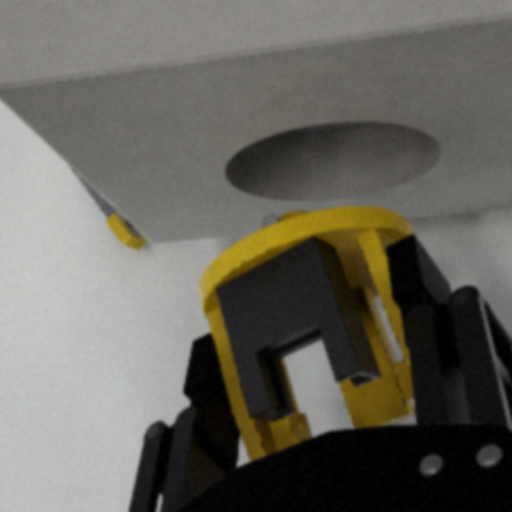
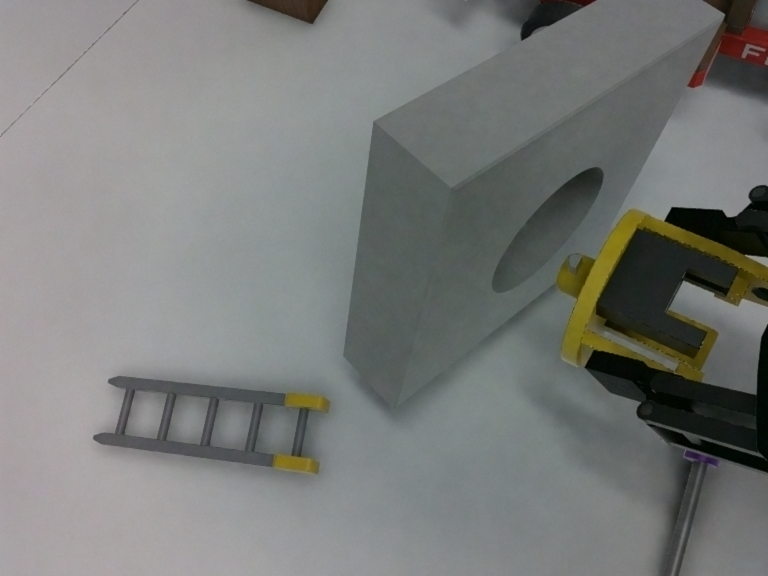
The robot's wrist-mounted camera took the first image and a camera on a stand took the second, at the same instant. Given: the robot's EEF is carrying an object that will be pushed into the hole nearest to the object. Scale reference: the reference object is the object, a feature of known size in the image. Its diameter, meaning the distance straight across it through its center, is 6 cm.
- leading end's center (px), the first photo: (290, 222)
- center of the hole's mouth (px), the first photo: (331, 166)
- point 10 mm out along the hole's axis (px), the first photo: (334, 199)
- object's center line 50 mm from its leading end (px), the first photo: (346, 390)
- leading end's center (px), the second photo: (563, 269)
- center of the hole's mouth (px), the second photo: (548, 232)
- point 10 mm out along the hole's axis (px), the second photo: (567, 248)
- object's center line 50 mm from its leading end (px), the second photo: (696, 328)
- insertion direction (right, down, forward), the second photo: [-0.67, -0.65, 0.37]
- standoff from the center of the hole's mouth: 16.8 mm
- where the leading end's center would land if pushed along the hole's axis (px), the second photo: (529, 241)
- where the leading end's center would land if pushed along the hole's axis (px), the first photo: (286, 166)

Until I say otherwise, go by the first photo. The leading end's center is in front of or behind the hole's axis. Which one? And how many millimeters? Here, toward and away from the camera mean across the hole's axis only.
in front, 3.6 mm

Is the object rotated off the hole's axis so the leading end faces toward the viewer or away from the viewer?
away

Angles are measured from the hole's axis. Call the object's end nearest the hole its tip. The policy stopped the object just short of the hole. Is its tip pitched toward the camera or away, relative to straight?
Its tip is pitched away from the camera.

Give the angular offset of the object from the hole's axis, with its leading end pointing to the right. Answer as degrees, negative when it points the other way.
-13

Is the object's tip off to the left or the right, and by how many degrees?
The left, 13°

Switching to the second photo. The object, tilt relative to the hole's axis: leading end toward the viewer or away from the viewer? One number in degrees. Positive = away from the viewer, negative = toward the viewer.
-1
